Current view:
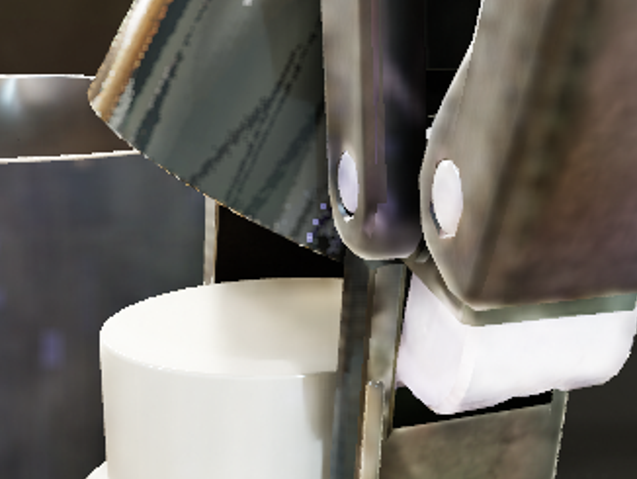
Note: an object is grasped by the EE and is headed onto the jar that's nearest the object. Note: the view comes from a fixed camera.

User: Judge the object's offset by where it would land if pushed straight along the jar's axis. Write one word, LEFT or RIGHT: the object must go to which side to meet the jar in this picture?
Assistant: LEFT
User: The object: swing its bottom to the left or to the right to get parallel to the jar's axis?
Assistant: Right
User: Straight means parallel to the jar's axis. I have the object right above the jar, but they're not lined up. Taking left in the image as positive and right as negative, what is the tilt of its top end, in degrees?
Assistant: -27.7°
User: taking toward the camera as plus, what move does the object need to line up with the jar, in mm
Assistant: -4.9 mm
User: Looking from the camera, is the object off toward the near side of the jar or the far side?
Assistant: Near side
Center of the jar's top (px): (287, 319)
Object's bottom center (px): (297, 190)
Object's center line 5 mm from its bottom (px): (319, 148)
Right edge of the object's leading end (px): (482, 279)
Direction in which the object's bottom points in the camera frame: [-0.49, 0.86, 0.11]
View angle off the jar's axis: 73.9 deg
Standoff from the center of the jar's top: 15.5 mm
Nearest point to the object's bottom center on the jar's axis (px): (284, 182)
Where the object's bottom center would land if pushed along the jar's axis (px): (300, 331)
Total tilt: 27.8 deg
